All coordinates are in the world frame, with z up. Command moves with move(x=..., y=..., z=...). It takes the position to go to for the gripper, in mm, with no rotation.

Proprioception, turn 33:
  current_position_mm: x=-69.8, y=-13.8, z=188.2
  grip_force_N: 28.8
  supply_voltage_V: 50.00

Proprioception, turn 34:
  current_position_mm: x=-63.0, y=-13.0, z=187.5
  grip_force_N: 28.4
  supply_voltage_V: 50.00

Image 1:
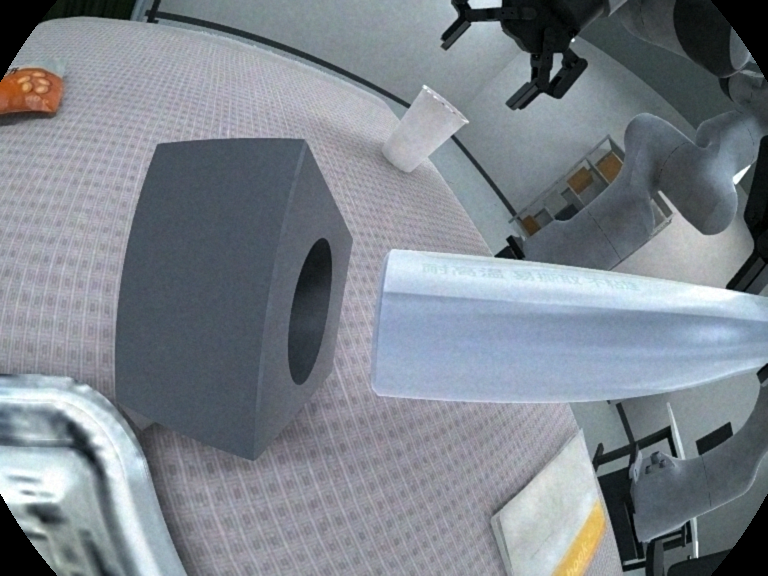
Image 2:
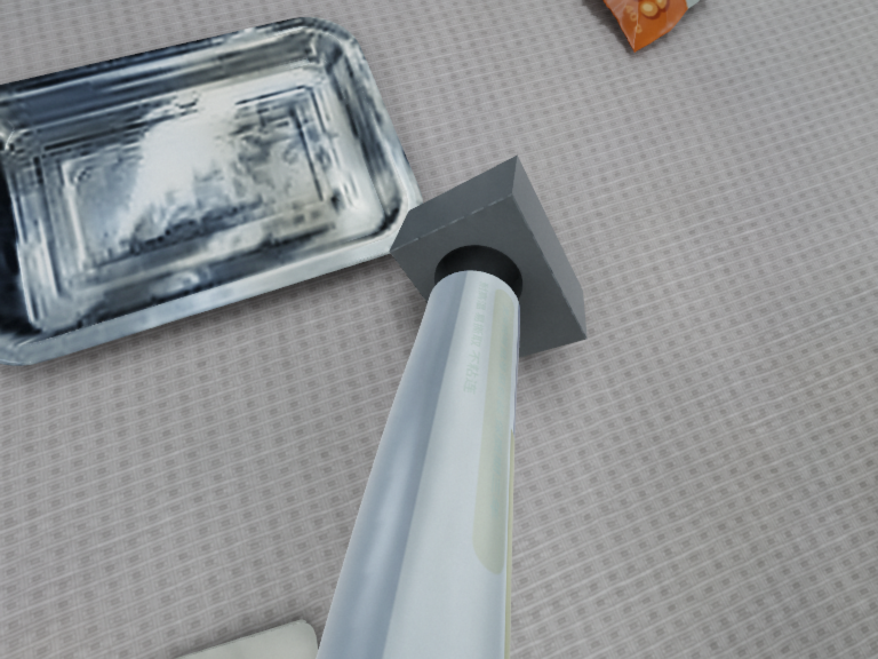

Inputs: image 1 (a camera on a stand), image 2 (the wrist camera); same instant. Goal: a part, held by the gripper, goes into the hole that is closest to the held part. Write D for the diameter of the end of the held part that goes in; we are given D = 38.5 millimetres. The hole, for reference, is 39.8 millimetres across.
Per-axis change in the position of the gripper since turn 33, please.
x=6.8, y=0.8, z=-0.7

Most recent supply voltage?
50.00 V
